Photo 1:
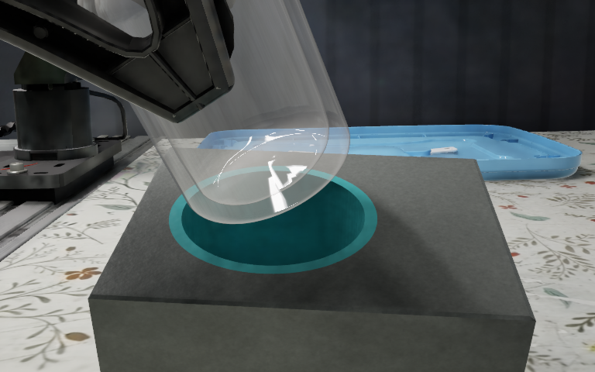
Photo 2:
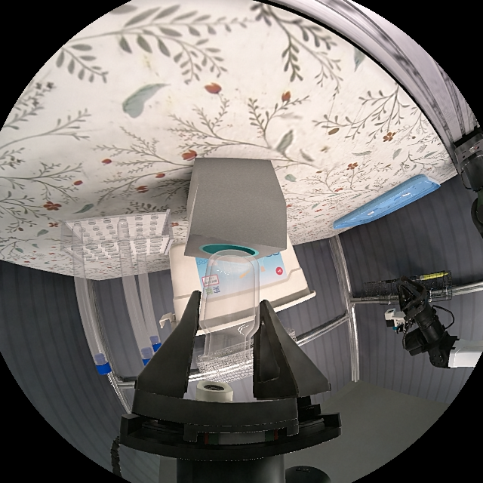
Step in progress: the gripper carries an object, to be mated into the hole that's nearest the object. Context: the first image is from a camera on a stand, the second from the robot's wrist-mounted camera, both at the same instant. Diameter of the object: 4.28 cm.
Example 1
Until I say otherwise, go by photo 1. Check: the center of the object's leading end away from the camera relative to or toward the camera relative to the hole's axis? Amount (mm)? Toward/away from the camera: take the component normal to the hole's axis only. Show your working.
Photo 1: leading end at (272, 174), hole at (273, 212)
Photo 2: leading end at (233, 261), hole at (228, 251)
Let g be the gap along the axis, d the offset away from photo 1's camera, and s the offset to the right in photo 1
s ≈ -0.2 mm
In photo 1 it looks 9.4 mm out along the axis: 0.86 g + 0.51 d = 9.4
In photo 2 it looks 4.7 mm across the axis (right is positive): 0.99 d - 0.16 s = 4.7
Solving: g = 8.1 mm, d = 4.7 mm
Final answer: away, 4.7 mm
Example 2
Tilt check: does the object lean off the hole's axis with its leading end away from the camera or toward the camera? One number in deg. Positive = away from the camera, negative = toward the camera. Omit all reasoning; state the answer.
5
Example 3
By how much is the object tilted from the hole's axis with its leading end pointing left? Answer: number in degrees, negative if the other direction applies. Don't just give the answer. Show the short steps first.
Leading end at (272, 174)
20 mm back along its center line: (239, 105)
If it were straight, that would be at (272, 97)
The difference has a component of 32.2 px left
At about 4.35 px/mm, that's 32.2 / 4.35 = 7.4 mm
Its rear end leans asin(7.4 / 20) = 22° that way, so its leading end points right
Final answer: -22
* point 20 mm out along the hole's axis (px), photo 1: (273, 138)
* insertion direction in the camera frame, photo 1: [-0.01, 0.88, 0.48]
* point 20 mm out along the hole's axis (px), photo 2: (226, 275)
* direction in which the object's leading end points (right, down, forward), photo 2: [0.04, -0.79, 0.61]
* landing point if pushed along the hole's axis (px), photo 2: (234, 252)
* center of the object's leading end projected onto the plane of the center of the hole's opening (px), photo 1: (272, 203)
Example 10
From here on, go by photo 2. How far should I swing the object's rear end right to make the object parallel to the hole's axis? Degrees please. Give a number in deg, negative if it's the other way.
0
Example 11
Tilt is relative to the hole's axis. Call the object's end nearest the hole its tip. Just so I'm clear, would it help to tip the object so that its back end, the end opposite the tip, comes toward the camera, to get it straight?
No
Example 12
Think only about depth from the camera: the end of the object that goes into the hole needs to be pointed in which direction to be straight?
Toward the camera
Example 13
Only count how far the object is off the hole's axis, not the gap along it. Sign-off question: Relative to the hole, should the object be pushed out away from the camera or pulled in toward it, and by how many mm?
In toward the camera, 0.7 mm
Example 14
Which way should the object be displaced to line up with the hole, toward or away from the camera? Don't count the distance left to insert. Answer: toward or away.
toward
